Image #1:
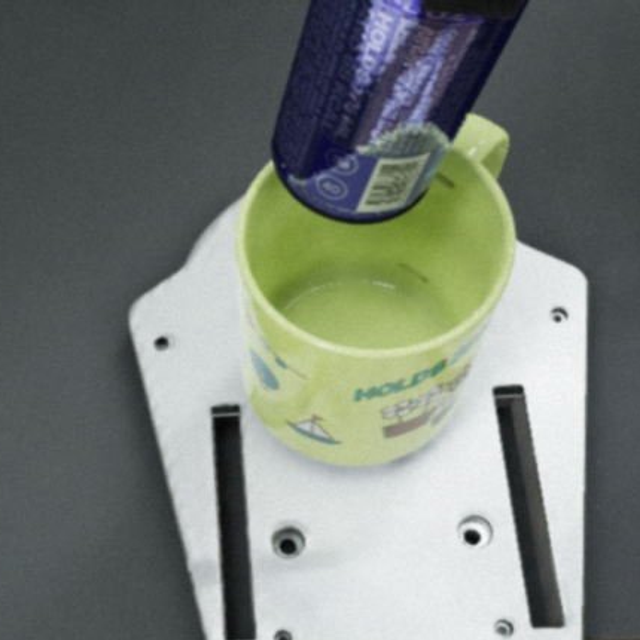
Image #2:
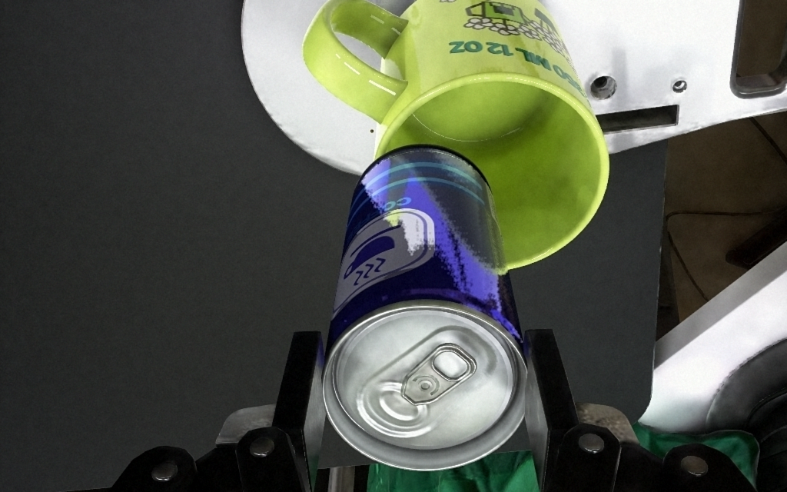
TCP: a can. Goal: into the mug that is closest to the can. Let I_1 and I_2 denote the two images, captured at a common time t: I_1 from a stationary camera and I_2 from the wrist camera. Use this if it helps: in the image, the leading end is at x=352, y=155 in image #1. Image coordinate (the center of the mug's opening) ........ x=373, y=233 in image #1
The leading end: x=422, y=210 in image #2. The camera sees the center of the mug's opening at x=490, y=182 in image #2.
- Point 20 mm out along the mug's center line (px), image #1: x=379, y=196
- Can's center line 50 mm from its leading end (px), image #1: x=396, y=45
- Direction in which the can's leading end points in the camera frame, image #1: [-0.05, 0.38, 0.92]
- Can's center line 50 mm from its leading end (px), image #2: x=423, y=280
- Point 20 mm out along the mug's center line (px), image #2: x=495, y=214
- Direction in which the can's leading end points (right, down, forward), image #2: [0.03, -0.47, 0.88]
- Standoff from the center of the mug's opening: 6.2 mm
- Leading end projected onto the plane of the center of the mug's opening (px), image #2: x=422, y=200
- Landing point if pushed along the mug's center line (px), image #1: x=351, y=166
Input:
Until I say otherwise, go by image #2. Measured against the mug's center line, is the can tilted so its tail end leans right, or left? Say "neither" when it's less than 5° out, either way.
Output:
neither
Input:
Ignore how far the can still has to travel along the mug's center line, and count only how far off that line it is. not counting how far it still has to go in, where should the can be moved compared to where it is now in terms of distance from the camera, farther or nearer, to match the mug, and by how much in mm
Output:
nearer, 5.1 mm
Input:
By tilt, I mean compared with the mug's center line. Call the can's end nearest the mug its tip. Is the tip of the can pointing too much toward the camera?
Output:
No
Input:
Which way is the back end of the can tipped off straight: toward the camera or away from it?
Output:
The back end is tipped toward the camera.
